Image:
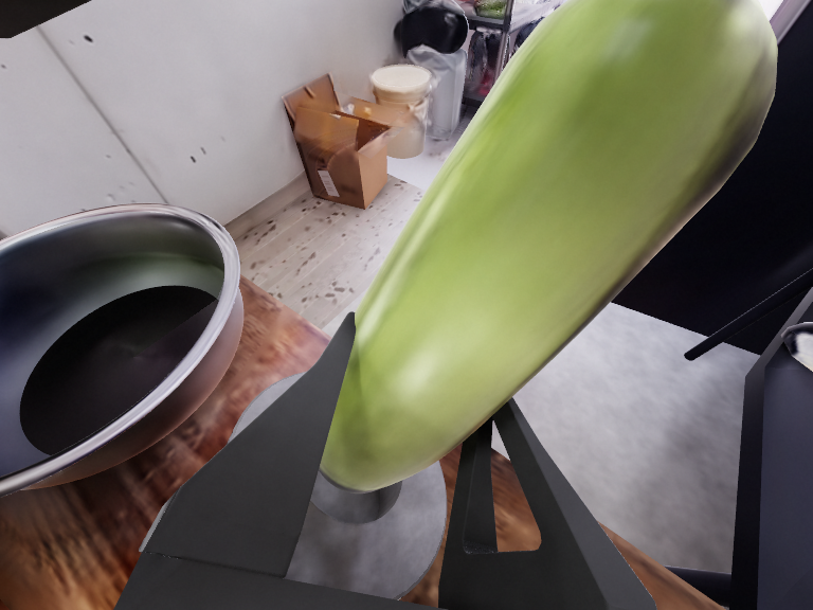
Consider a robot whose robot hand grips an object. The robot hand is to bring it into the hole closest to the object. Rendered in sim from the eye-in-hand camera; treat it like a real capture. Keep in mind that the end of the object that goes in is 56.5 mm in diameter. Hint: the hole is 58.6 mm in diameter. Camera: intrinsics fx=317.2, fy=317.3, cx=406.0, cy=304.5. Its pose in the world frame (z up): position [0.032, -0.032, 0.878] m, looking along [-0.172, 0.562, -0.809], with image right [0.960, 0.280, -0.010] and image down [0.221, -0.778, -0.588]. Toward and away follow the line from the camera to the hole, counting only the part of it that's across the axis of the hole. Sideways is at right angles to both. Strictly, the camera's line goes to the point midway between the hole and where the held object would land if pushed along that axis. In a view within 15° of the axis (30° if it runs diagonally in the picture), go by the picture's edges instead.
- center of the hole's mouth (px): (352, 458)
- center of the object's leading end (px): (353, 446)
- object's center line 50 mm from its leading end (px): (404, 381)
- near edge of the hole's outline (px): (315, 505)
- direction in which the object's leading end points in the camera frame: [-0.50, 0.74, 0.45]
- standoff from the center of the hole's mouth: 9.5 mm
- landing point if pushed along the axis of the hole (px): (345, 457)
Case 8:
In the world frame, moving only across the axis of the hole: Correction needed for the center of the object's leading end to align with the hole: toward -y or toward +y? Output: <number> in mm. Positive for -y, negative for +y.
-0.8
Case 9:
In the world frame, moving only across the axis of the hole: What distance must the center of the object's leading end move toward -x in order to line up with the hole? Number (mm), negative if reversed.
-3.3
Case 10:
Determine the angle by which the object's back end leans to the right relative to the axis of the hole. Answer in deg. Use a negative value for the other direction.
0
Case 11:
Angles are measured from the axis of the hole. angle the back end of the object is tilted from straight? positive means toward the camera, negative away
+2°
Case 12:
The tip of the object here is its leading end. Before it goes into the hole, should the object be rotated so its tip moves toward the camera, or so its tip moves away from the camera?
It should be rotated so its tip moves toward the camera.
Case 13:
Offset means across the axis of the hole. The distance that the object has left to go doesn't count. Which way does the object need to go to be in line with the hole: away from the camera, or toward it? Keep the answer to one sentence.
It needs to go away from the camera.
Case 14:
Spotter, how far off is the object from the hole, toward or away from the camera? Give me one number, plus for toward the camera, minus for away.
+2.4 mm
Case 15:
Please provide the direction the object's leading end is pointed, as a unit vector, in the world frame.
[-0.39, -0.46, -0.80]
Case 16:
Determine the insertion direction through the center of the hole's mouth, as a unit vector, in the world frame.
[-0.40, -0.48, -0.78]
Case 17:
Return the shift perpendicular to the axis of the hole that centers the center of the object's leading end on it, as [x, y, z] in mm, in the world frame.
[3.3, 0.8, -2.2]
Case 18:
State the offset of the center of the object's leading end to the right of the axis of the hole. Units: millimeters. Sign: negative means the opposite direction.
-3.2
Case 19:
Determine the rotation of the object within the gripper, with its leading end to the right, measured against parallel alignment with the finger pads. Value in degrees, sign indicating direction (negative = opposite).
-1
